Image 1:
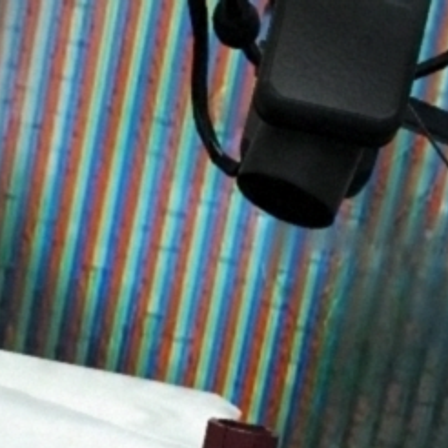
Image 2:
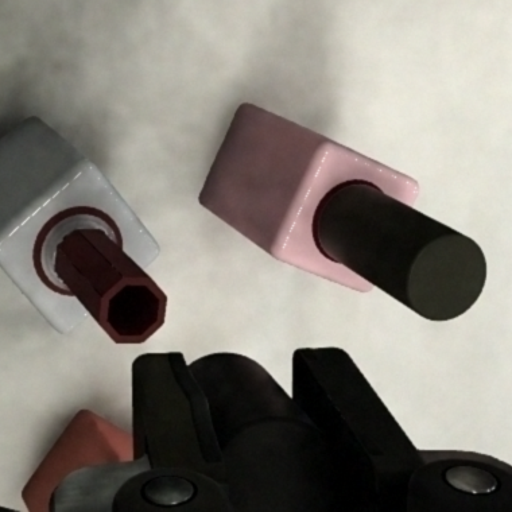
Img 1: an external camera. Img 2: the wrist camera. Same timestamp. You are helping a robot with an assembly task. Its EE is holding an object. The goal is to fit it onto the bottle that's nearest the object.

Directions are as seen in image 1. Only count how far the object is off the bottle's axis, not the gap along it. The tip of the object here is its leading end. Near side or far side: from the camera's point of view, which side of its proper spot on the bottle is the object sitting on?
Near side

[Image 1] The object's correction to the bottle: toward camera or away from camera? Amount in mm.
Away from camera, 1.0 mm.

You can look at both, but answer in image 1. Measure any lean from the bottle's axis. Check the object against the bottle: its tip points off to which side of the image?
Left

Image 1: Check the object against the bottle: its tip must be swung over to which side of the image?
Right

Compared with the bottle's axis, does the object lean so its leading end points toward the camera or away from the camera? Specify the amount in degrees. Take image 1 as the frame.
Toward, 14°
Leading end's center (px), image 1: [284, 202]
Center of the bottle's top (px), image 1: [245, 427]
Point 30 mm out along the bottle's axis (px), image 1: [284, 246]
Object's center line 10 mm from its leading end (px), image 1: [307, 147]
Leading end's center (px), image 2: [223, 409]
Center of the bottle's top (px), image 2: [133, 310]
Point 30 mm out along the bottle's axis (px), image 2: [200, 382]
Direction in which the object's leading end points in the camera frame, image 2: [-0.06, -0.04, 1.00]
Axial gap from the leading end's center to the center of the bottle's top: 36.6 mm
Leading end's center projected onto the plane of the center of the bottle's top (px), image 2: [138, 318]
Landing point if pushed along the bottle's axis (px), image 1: [236, 425]

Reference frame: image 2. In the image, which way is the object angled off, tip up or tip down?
Tip down

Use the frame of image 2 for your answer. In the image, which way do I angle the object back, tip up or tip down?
Tip up
